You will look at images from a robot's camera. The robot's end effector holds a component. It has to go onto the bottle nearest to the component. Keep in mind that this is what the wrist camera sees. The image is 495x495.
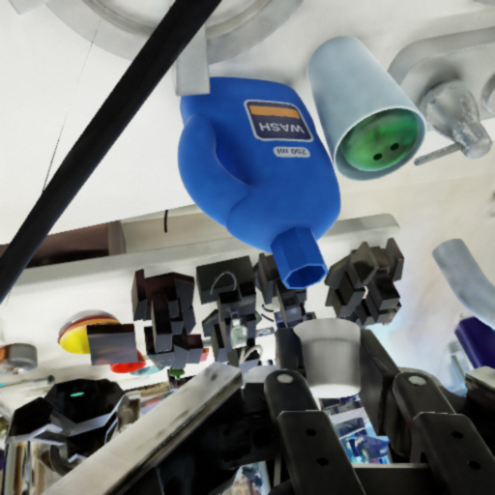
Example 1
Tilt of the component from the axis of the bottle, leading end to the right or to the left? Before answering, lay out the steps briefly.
Leading end at (325, 330)
20 mm back along its center line: (329, 383)
If it were straight, that would be at (344, 381)
The difference has a component of 14.7 px to the left
At about 2.82 px/mm, that's 14.7 / 2.82 = 5.2 mm
Its back end leans asin(5.2 / 20) = 15° that way, so its leading end points to the right
Answer: right
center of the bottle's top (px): (305, 276)
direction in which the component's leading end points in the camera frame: [0.03, -0.85, 0.52]
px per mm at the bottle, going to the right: 2.4
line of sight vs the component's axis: 70 degrees
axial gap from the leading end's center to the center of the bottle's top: 24.5 mm
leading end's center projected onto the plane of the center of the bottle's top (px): (305, 276)
